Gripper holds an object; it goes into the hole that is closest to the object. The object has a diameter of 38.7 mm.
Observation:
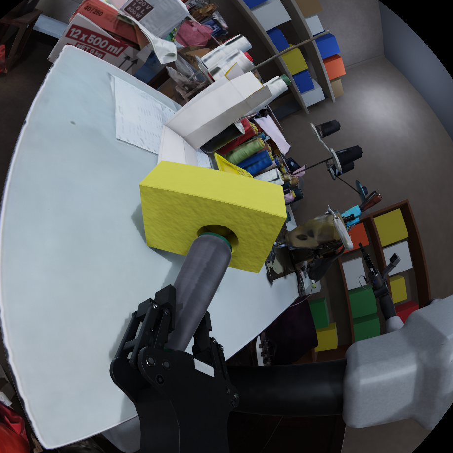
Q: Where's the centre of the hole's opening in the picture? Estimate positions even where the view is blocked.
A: (217, 241)

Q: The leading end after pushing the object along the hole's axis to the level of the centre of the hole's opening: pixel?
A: (215, 240)

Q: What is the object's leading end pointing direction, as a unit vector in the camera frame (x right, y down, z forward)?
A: [0.38, -0.73, 0.56]

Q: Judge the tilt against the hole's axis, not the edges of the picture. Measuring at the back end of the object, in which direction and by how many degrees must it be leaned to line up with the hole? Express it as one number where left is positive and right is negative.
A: -8°

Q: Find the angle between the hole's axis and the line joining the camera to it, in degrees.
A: 46°

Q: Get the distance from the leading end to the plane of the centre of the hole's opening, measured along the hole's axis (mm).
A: 6.1 mm

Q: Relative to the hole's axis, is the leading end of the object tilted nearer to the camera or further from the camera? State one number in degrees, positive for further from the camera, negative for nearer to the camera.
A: -7

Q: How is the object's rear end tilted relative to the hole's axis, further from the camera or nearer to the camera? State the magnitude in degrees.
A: further, 7°

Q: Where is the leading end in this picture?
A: (214, 245)

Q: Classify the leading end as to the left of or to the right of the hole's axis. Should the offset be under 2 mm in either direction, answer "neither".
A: neither

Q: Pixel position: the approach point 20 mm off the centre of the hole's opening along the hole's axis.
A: (212, 256)

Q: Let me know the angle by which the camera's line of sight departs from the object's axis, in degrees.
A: 55°

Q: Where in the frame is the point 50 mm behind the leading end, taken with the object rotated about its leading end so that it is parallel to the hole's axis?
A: (202, 290)

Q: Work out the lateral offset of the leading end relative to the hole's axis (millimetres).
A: 1.2 mm

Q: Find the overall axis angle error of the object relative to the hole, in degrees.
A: 11°
